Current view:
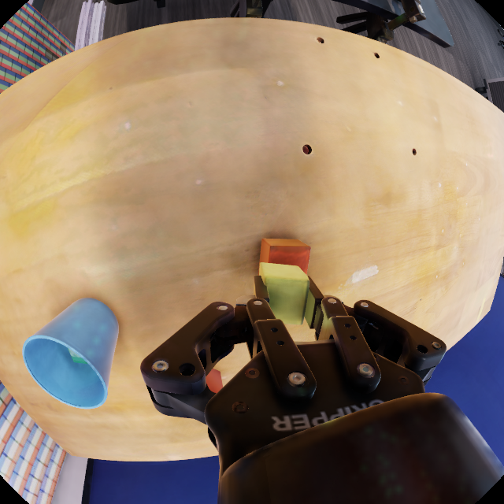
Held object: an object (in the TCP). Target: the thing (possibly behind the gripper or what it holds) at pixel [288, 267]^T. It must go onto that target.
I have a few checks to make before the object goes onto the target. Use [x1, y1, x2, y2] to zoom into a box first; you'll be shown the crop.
[180, 210, 340, 370]
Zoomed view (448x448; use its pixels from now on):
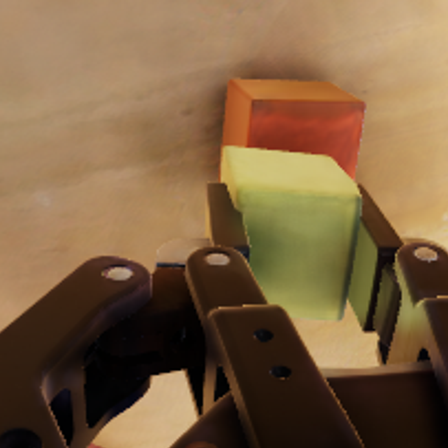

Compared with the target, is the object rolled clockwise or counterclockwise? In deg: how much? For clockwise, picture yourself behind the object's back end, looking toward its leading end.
counterclockwise, 2°

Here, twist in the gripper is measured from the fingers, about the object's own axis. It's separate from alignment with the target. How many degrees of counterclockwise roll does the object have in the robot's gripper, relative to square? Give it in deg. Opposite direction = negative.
0

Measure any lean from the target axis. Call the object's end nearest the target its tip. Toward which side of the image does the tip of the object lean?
Right

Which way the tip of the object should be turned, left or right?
It should be turned to the left.

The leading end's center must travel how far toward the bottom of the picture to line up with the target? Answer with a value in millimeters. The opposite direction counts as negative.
-6.1
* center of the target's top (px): [304, 161]
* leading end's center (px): [272, 206]
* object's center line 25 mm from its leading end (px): [279, 250]
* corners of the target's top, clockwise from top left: [250, 99], [368, 101], [351, 215], [238, 220]
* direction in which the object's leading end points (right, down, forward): [0.04, -0.29, 0.96]
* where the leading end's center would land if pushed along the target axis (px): [255, 184]
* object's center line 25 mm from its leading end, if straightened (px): [306, 247]
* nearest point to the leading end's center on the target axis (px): [325, 180]
